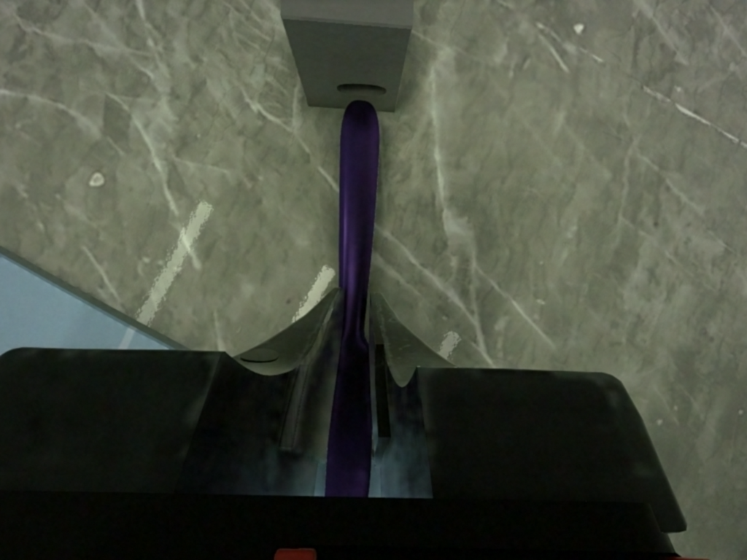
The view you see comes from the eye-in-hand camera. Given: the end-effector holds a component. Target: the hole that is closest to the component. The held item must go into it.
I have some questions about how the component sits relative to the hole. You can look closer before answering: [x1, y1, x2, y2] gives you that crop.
[250, 20, 490, 260]
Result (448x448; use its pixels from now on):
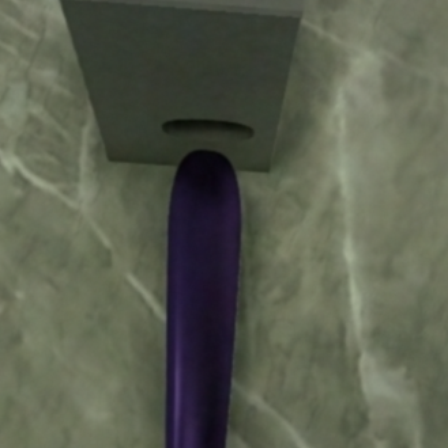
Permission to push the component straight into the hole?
No. Shift the component 4.5 mm to the far side. Then guide it straight in.
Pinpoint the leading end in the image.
[206, 151]
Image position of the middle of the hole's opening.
[208, 130]
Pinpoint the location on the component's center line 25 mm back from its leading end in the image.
[202, 256]
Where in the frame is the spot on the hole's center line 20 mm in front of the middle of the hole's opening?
[203, 212]
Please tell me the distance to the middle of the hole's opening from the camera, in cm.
17.9 cm
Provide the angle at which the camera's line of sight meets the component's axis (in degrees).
61
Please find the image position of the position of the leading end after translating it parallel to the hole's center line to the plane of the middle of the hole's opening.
[208, 120]
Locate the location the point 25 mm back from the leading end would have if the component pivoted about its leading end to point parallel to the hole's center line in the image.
[201, 257]
